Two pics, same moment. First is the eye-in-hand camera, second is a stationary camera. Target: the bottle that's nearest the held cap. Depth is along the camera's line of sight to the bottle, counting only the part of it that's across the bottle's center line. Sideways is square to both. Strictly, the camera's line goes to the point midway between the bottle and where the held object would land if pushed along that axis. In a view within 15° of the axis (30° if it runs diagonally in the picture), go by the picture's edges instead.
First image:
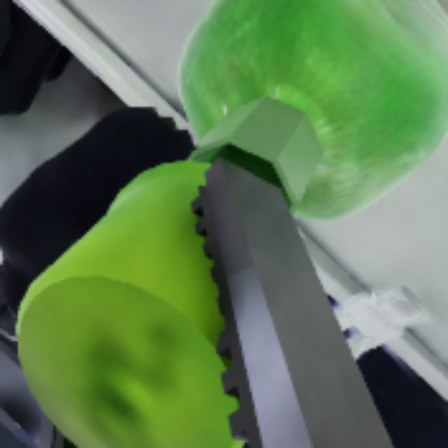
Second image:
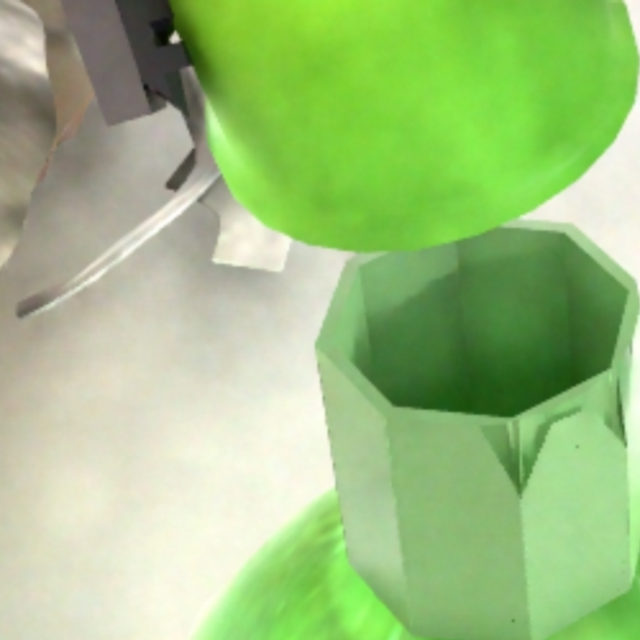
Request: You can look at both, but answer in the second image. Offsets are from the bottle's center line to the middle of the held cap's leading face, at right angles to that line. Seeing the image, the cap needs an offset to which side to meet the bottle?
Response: The right
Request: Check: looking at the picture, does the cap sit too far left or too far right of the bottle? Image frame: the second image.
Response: Too far left
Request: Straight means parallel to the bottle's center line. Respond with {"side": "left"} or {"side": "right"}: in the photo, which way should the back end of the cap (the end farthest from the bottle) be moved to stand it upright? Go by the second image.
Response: {"side": "right"}
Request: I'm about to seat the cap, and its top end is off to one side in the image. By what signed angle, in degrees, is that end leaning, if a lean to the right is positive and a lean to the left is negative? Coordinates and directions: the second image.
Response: -8°
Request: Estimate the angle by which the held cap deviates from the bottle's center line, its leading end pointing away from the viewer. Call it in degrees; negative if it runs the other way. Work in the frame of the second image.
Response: 4
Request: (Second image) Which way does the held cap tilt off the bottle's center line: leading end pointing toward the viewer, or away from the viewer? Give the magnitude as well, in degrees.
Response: Away, 4°
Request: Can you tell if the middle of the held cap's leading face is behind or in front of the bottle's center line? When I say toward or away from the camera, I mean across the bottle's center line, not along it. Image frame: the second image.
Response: In front
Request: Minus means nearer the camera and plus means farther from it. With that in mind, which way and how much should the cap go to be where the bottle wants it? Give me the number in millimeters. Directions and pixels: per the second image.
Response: +0.7 mm
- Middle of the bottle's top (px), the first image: x=233, y=196
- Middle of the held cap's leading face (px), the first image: x=196, y=252
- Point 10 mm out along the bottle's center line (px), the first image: x=218, y=218
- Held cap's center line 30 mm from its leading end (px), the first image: x=113, y=362
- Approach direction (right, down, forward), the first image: [0.39, -0.42, 0.82]
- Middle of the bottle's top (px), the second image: x=481, y=315
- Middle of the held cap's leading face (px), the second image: x=426, y=100
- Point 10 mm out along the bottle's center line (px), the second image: x=473, y=231
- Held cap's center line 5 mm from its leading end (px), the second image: x=413, y=55
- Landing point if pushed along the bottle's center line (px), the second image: x=450, y=323
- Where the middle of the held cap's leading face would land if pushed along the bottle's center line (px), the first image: x=240, y=188
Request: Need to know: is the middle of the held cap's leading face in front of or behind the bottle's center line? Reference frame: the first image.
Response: In front
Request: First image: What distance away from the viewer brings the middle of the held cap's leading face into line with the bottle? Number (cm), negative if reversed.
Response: 0.29
